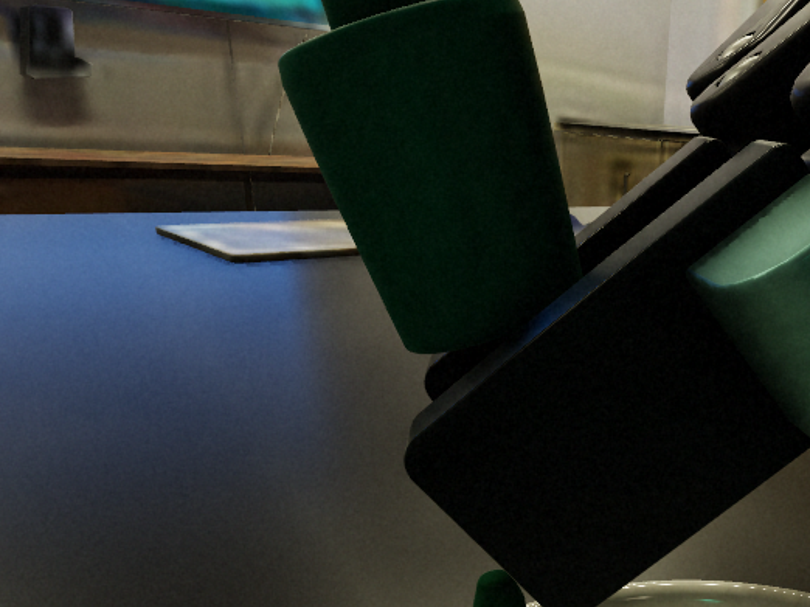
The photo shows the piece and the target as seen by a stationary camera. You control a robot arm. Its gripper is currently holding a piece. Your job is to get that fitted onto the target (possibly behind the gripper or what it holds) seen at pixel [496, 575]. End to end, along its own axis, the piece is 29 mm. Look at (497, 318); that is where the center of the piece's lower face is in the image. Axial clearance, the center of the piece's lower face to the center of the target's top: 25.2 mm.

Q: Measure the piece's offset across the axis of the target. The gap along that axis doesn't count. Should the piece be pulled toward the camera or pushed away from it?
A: pulled

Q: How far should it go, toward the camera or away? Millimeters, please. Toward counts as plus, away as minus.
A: +1.8 mm

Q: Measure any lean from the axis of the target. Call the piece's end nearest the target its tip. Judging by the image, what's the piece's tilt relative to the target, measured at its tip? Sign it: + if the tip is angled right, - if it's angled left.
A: 19.7°

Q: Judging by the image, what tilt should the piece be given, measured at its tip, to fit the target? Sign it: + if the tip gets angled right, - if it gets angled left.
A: -19.7°

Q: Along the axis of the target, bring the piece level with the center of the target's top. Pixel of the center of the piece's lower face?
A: (499, 566)

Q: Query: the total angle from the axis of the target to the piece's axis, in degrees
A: 19.7°
